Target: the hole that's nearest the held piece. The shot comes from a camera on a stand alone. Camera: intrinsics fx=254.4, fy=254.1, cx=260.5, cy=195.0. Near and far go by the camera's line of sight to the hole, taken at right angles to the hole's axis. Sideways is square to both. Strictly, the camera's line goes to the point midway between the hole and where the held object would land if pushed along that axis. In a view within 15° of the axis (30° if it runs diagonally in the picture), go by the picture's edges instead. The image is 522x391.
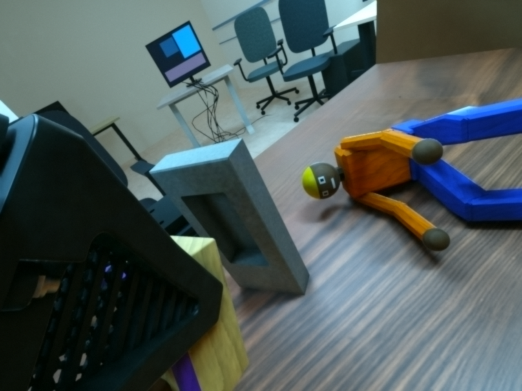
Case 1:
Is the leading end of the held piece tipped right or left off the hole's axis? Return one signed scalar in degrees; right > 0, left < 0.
18
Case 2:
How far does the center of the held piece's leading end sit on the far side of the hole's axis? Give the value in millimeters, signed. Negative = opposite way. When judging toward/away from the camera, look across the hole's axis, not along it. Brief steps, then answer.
Leading end at (207, 298), hole at (227, 233)
Gap along the axis ≈ 43.4 mm
Pushed straight in, it lands at (243, 227)
Its miss has a component of 12.9 px to the near side
Scale that way ≈ 0.91 px/mm
Offset = 12.9 / 0.91 = 14.2 mm
Answer: -14.2
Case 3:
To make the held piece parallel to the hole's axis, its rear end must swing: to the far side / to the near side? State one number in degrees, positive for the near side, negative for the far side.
-16
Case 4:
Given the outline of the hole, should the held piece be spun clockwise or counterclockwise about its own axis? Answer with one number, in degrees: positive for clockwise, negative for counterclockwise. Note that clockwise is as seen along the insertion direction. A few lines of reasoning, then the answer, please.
Across its leading end, its midline runs from (188, 235) to (224, 353)
Matched to the hole, that would run from (188, 235) to (224, 353)
So it's rolled about 0°
Answer: 0
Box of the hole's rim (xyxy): [179, 192, 270, 266]
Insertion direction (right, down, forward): [0.34, -0.67, 0.67]
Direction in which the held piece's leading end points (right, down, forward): [0.49, -0.32, 0.81]
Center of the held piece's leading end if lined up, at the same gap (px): (191, 300)
